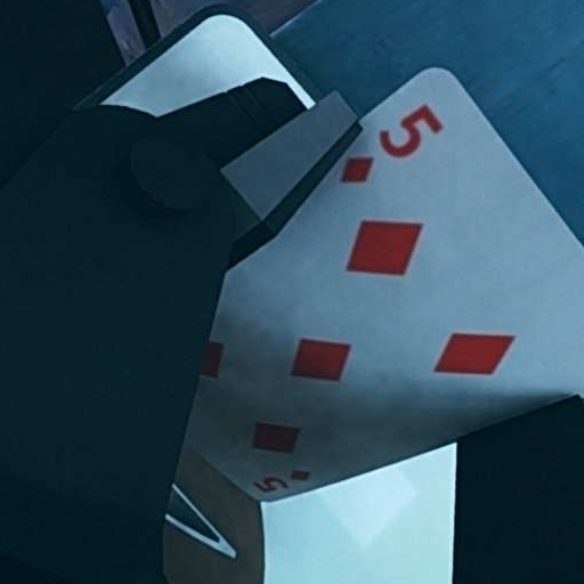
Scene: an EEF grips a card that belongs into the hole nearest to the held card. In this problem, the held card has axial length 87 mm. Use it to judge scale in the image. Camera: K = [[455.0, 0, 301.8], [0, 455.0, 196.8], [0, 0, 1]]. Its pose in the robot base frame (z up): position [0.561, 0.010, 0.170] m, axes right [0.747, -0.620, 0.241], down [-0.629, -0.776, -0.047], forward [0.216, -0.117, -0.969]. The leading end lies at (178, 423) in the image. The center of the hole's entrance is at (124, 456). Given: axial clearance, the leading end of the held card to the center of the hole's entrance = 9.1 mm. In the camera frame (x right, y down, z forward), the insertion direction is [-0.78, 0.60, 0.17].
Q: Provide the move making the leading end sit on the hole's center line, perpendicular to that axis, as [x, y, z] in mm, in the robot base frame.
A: [-2.6, 3.5, 6.4]
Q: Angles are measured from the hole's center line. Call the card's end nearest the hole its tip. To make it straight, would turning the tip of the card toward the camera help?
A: Yes
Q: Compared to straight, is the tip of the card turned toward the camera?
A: No
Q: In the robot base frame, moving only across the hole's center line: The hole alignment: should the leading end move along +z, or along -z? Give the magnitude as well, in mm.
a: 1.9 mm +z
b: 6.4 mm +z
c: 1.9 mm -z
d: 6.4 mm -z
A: b
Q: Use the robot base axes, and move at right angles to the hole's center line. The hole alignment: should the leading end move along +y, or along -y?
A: +y
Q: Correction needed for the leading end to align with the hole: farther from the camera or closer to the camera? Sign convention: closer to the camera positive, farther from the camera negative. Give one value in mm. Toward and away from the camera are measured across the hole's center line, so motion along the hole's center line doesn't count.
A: 7.7
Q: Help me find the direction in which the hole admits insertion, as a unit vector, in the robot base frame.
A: [-0.92, 0.00, -0.38]
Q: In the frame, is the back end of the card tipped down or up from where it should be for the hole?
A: down
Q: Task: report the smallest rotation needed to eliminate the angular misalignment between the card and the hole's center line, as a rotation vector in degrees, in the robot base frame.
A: [0, 18, -1]
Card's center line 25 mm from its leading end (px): (253, 385)
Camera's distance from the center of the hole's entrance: 11.5 cm
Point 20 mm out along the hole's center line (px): (195, 406)
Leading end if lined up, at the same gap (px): (156, 434)
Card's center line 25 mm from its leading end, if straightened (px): (265, 362)
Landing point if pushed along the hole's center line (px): (148, 444)
